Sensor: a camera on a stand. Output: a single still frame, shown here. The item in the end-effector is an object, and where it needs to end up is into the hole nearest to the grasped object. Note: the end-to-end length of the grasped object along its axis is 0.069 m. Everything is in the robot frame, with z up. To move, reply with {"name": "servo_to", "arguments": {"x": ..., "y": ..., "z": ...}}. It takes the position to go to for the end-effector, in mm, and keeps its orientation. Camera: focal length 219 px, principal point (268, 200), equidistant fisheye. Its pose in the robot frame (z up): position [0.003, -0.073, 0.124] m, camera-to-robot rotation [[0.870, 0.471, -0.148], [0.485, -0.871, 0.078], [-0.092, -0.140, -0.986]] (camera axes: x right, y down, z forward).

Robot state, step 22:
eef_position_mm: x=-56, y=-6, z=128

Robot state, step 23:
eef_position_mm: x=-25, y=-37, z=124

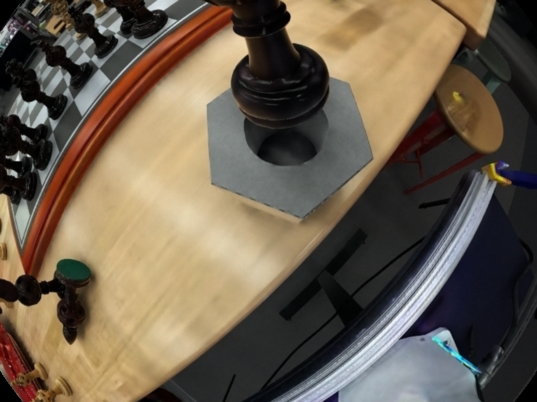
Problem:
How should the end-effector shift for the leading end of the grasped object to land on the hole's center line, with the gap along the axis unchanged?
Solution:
{"name": "servo_to", "arguments": {"x": -23, "y": -40, "z": 124}}

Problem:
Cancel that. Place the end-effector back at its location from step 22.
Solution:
{"name": "servo_to", "arguments": {"x": -56, "y": -6, "z": 128}}
